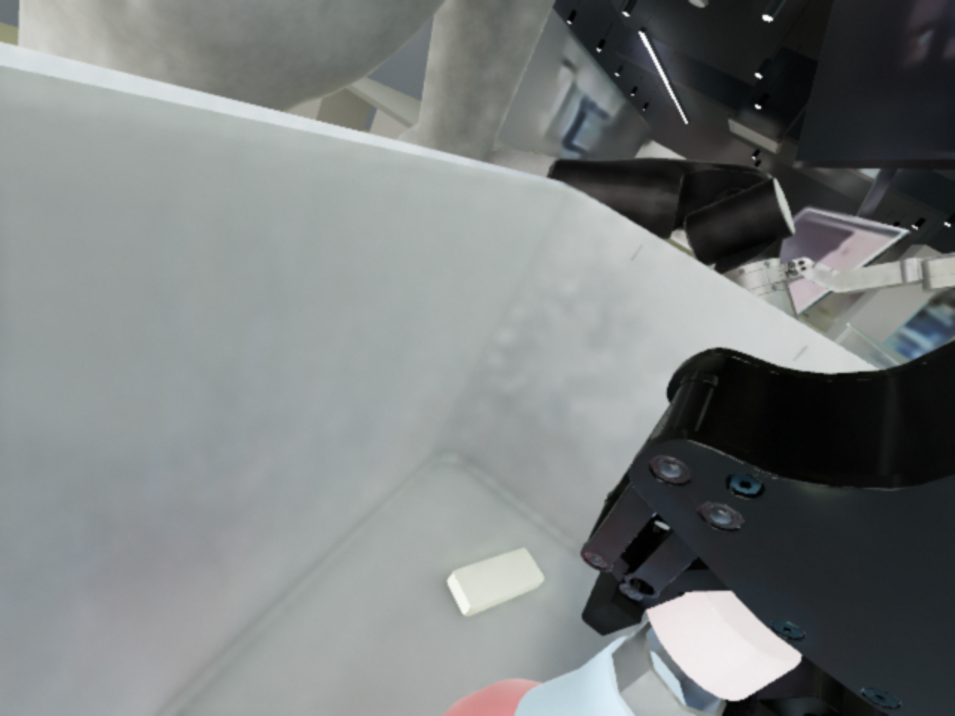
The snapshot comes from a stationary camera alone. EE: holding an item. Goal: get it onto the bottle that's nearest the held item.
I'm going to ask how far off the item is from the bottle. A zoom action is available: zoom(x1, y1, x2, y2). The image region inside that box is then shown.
zoom(550, 496, 770, 716)
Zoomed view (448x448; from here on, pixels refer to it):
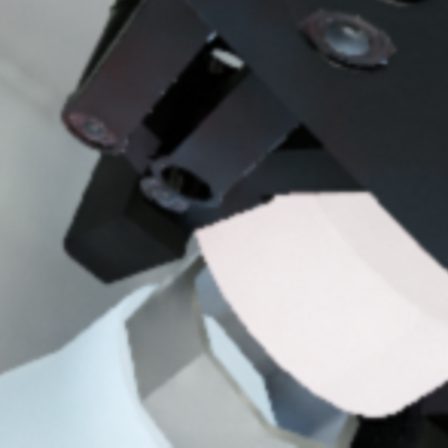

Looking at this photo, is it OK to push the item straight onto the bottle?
Not yet. Move the item 3.8 mm toward the bottom of the picture. Then guide it straight on.
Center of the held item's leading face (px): x=298, y=271
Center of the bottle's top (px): x=272, y=341
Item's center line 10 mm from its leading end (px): x=356, y=227
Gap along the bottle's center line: 9.1 mm
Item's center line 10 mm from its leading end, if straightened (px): x=355, y=226
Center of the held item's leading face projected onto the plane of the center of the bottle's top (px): x=249, y=309
